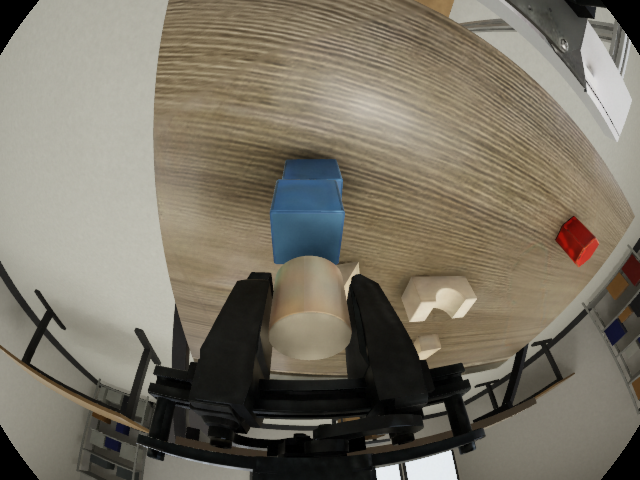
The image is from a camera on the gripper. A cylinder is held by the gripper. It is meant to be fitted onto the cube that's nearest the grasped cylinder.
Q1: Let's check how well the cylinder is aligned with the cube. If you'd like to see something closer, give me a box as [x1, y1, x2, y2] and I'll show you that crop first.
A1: [220, 190, 420, 390]
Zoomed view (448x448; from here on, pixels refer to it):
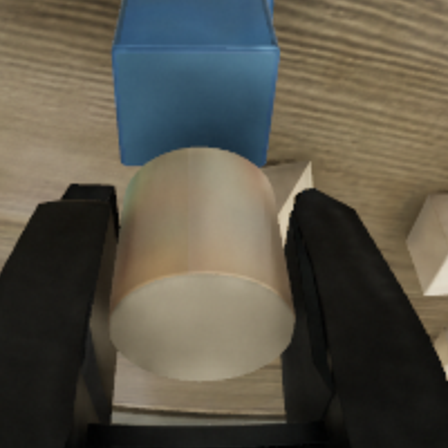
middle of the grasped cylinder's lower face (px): (199, 206)
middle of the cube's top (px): (194, 113)
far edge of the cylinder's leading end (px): (200, 258)
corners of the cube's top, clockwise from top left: (109, 46), (282, 48), (266, 169), (119, 169)
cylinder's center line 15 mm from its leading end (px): (200, 265)
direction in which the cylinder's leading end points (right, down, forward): [-0.04, -0.53, 0.85]
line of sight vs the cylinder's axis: 42 degrees
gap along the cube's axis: 9 mm
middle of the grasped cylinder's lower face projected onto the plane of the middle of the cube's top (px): (198, 173)
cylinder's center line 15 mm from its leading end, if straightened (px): (201, 270)
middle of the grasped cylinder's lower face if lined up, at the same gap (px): (195, 146)

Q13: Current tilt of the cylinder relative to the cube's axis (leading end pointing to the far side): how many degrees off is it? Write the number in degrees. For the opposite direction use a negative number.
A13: 6

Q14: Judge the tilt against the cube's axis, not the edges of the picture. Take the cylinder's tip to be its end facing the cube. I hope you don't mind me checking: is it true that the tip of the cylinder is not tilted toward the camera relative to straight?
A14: Yes

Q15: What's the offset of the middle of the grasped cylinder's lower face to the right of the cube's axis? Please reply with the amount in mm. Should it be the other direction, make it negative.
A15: 0

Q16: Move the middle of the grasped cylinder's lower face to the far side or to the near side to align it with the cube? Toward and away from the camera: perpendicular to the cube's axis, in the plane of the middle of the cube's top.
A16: near side

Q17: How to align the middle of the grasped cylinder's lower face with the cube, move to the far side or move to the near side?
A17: near side

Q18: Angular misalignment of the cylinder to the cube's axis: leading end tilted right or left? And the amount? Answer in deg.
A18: right, 1 degree
